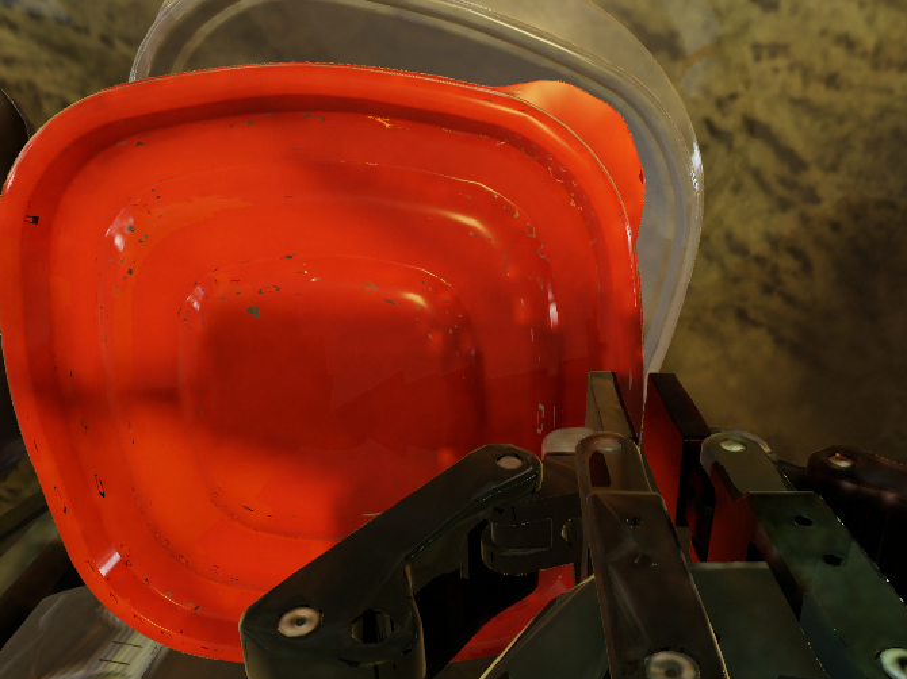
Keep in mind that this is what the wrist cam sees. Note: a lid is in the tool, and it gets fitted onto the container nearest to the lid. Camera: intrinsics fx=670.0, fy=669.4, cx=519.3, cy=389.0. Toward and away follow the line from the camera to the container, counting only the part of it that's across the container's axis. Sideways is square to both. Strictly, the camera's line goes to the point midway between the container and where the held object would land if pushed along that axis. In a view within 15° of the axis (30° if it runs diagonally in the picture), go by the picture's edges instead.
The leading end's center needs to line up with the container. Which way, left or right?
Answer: Right

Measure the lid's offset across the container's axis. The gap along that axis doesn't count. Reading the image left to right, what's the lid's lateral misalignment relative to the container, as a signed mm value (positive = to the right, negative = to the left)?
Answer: -0.8 mm

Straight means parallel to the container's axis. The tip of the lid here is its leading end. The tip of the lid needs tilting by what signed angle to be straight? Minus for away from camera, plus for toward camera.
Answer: +6°

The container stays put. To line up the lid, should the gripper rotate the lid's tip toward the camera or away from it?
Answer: Rotate the tip 6° toward the camera.

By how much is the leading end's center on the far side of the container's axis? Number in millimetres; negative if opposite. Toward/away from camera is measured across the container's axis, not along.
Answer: 20.5

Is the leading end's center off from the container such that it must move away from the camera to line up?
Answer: No

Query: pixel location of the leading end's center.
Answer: [350, 391]

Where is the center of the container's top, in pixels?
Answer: [397, 304]

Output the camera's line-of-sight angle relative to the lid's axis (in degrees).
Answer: 22°

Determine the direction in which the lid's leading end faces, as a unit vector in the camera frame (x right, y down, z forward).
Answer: [-0.02, -0.31, 0.95]

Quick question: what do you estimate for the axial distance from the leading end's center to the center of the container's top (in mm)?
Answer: 18.7 mm

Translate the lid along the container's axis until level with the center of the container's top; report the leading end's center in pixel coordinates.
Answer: [364, 364]
